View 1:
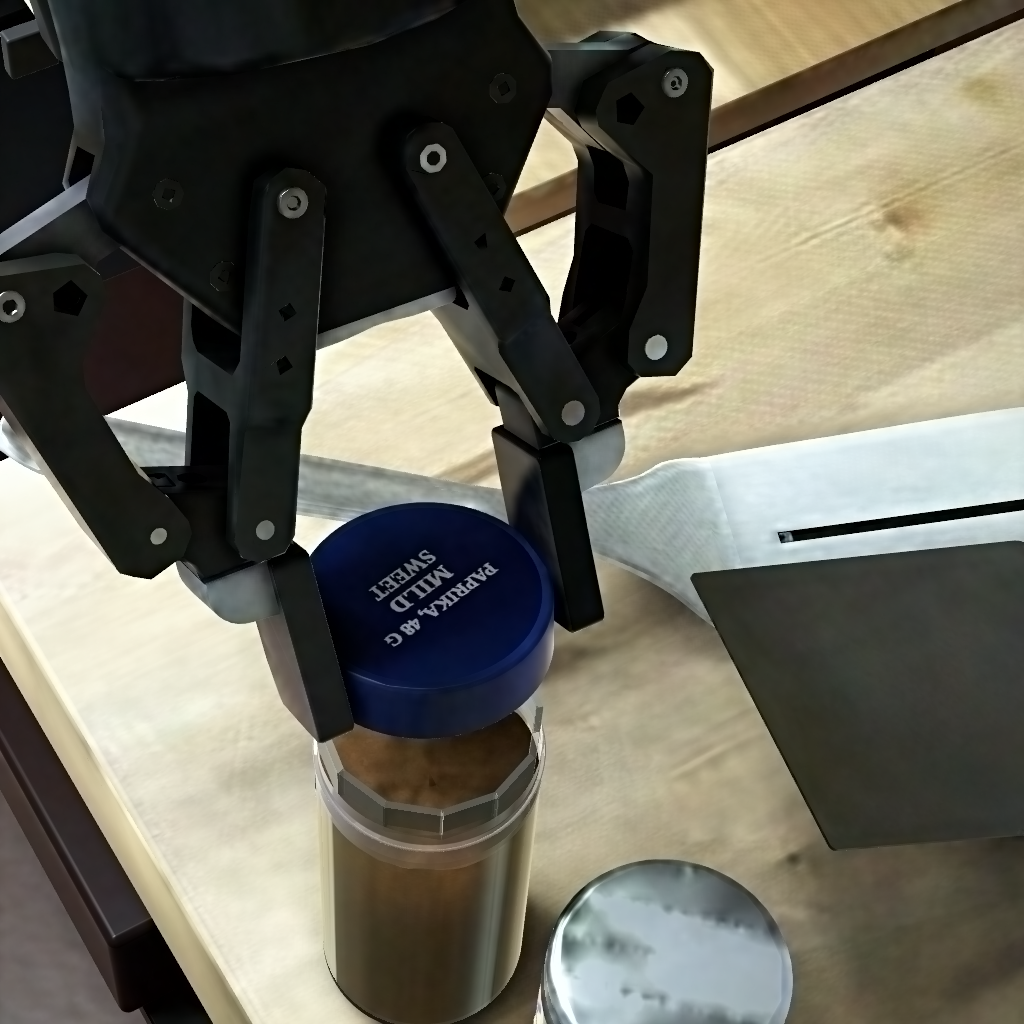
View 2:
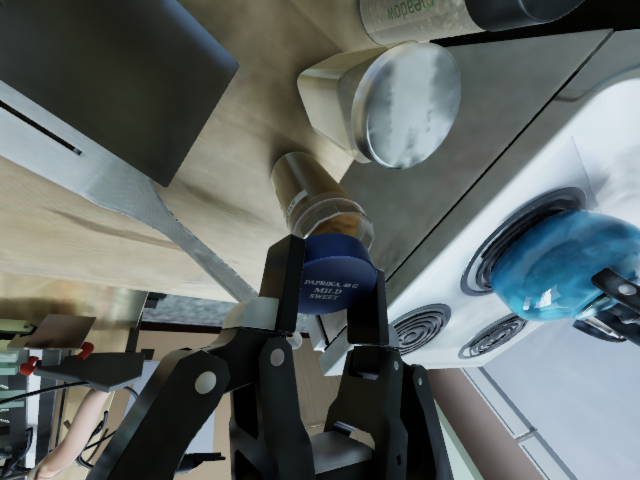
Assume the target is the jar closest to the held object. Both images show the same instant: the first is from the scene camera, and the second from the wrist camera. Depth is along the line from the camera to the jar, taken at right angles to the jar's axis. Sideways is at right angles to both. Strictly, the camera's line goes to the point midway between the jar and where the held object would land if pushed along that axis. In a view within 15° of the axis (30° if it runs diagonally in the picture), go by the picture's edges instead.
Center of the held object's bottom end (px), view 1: (426, 639)
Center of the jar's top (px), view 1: (431, 715)
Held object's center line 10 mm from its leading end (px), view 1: (425, 603)
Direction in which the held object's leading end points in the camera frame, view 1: [-0.02, 0.70, 0.72]
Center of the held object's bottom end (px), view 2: (323, 268)
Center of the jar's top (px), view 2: (338, 246)
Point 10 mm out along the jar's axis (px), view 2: (346, 258)
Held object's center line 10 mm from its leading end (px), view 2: (327, 283)
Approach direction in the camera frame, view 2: [-0.30, -0.58, 0.76]
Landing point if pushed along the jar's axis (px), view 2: (319, 259)
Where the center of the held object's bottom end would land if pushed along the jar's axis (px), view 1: (425, 658)
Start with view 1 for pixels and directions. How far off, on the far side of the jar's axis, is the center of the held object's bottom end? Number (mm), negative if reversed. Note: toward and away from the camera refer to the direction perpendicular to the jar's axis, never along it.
12.5
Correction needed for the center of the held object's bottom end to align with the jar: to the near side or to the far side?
Near side
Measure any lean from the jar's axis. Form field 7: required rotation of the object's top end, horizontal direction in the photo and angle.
Right, 2.4°
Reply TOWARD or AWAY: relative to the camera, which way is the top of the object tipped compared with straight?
AWAY
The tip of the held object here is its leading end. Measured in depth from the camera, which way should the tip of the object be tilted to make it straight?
Away from the camera
